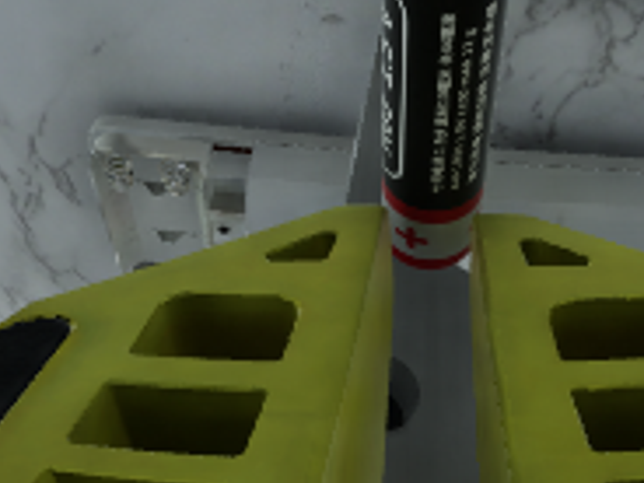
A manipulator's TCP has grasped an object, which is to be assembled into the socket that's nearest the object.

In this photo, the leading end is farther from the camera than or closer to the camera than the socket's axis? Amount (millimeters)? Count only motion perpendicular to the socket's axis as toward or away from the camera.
Farther, 5.9 mm
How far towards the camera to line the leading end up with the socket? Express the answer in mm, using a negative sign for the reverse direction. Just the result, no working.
5.9
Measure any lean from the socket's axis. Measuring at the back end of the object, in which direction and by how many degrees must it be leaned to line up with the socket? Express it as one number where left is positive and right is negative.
-10°
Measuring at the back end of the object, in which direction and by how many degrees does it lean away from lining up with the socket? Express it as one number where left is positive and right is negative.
+10°
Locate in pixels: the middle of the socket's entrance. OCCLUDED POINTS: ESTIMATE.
(376, 391)
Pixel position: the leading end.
(429, 237)
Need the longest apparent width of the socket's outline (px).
88 px
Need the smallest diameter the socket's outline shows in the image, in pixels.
78 px
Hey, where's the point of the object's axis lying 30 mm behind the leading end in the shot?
(442, 42)
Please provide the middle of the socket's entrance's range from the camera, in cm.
13.0 cm
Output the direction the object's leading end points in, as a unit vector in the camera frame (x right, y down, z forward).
[-0.03, 0.72, 0.70]
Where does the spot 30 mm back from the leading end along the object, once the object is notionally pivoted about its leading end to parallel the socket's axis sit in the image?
(503, 50)
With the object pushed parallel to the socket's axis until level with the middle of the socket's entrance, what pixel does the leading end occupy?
(382, 350)
